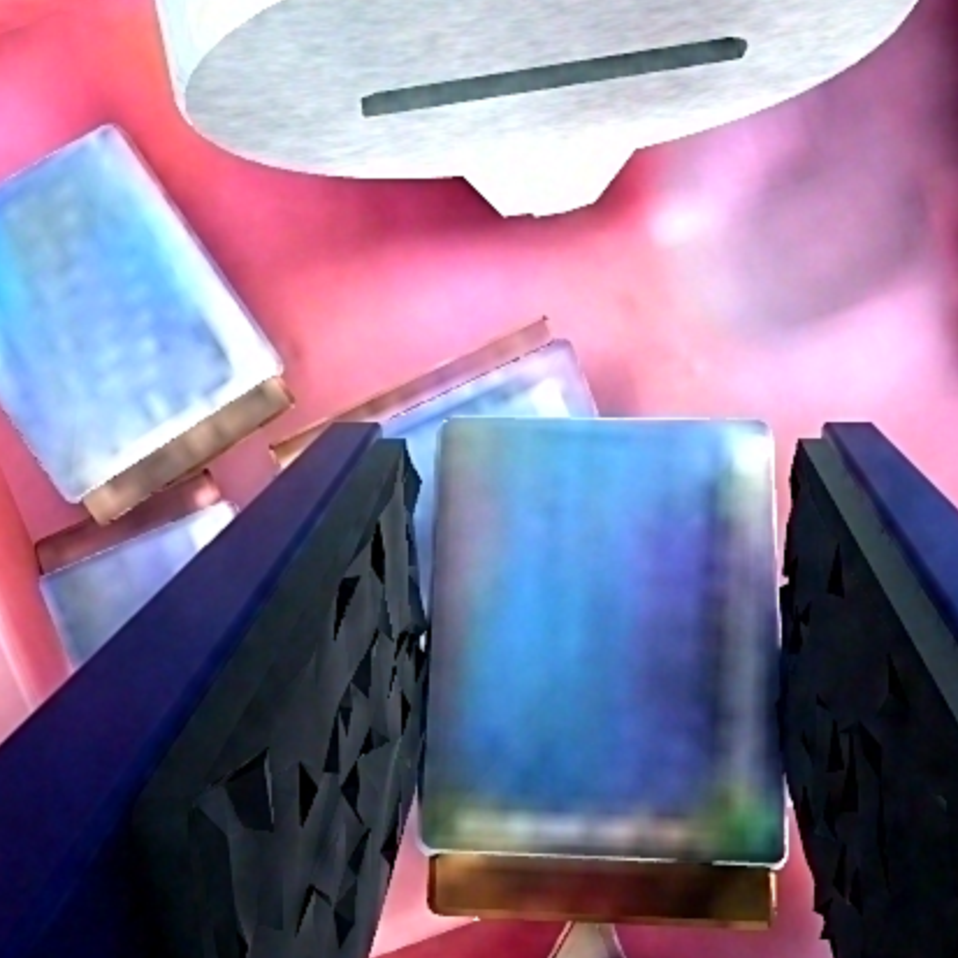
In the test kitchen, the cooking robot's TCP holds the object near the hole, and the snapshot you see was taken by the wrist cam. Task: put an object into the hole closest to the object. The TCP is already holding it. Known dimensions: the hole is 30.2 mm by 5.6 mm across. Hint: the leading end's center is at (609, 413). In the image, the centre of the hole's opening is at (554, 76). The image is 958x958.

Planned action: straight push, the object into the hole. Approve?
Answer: No. Swing the object's rear end 9° to the right and 21° away from the viewer, pivoting on its leading end. Turn it 5° anticlockwise, as seen from its rear end. Shift the object 3.3 mm toward the viewer. Then push it straight in.
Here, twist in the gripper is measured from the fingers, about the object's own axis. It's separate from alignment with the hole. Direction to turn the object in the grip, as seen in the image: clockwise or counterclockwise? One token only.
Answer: counterclockwise
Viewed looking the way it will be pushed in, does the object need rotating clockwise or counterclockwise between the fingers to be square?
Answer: counterclockwise
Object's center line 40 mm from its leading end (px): (608, 917)
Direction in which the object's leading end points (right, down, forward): [0.00, -0.97, 0.23]
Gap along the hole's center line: 25.7 mm
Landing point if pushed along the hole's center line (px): (556, 89)
